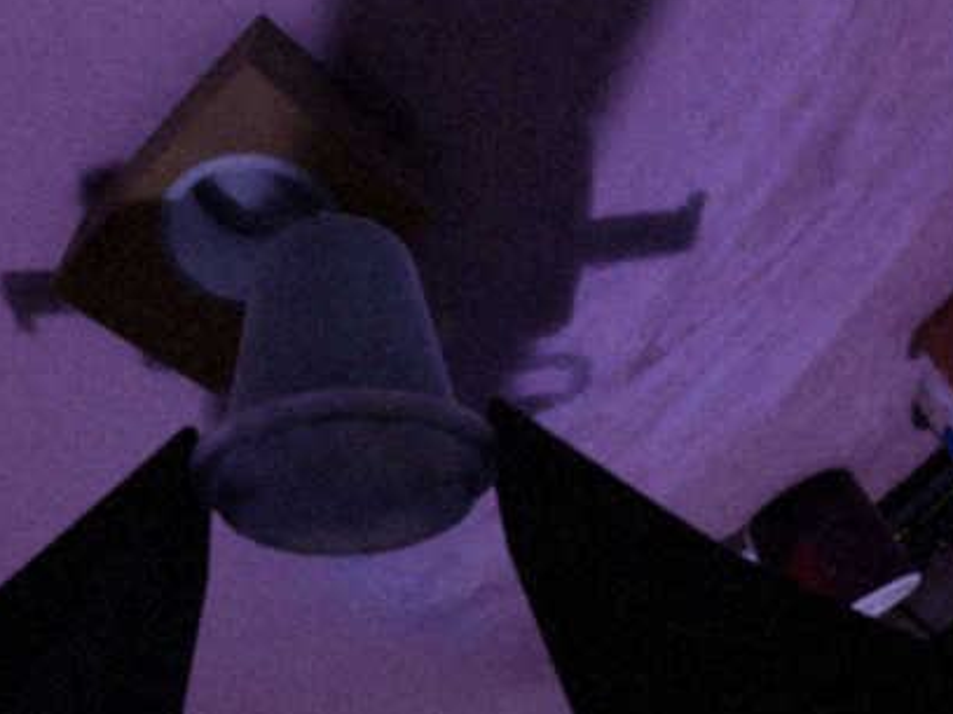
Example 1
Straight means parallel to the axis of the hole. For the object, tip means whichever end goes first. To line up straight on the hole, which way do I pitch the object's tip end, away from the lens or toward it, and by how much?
Away from the lens, 7°
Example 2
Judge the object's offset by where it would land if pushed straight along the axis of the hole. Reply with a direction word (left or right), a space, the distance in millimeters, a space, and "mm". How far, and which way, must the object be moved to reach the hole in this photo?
left 14.4 mm
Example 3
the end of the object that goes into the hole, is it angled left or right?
left
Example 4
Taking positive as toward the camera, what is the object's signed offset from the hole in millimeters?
+8.4 mm
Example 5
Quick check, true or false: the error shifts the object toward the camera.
True
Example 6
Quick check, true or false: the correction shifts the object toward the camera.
False
